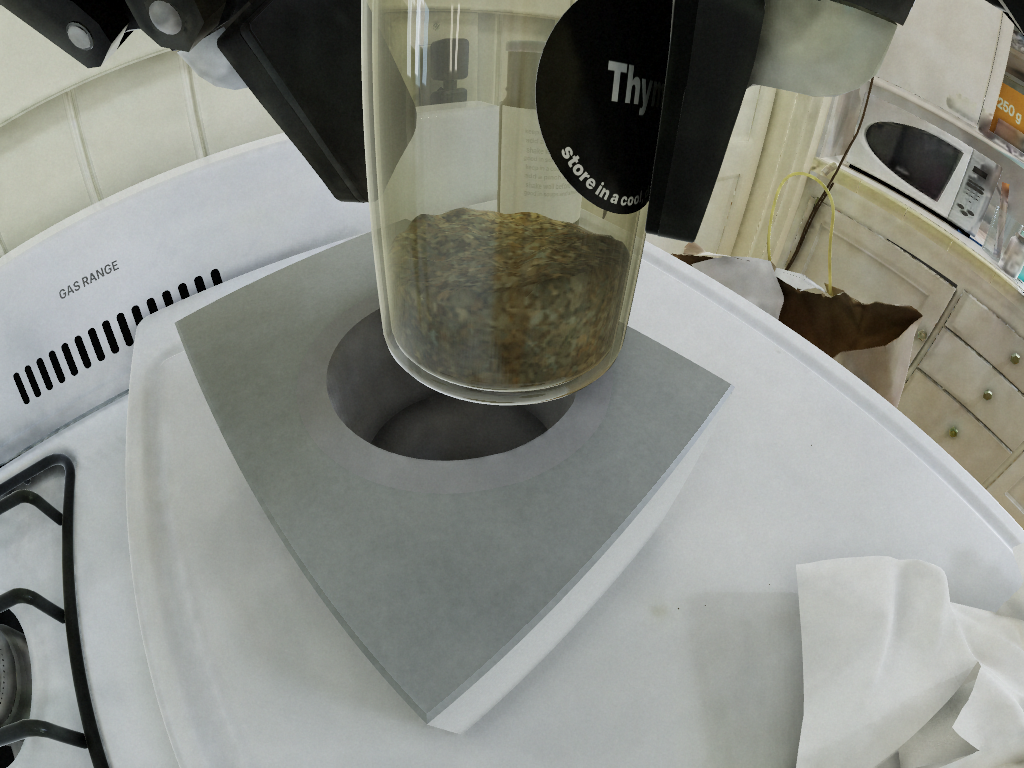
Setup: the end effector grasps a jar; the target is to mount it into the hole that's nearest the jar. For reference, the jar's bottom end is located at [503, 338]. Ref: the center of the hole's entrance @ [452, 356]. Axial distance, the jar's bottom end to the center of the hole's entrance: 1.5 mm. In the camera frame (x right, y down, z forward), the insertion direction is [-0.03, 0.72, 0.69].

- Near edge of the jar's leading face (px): [511, 412]
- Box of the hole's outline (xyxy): [326, 289, 581, 460]
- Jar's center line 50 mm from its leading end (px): [517, 49]
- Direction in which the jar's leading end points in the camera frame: [-0.05, 0.77, 0.63]
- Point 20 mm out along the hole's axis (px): [446, 258]
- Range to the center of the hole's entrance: 8.1 cm
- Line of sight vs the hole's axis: 50 degrees
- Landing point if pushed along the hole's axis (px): [503, 345]
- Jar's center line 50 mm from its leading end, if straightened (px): [512, 48]

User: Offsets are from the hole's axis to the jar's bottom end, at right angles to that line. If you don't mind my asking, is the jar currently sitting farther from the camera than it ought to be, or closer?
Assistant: farther

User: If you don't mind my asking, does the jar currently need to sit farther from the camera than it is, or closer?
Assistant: closer

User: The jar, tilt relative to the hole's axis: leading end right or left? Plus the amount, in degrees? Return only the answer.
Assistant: Left, 1 degree

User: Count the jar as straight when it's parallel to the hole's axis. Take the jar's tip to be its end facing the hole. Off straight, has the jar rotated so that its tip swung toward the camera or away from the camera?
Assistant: Toward the camera

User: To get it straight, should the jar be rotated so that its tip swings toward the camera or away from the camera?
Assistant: Away from the camera
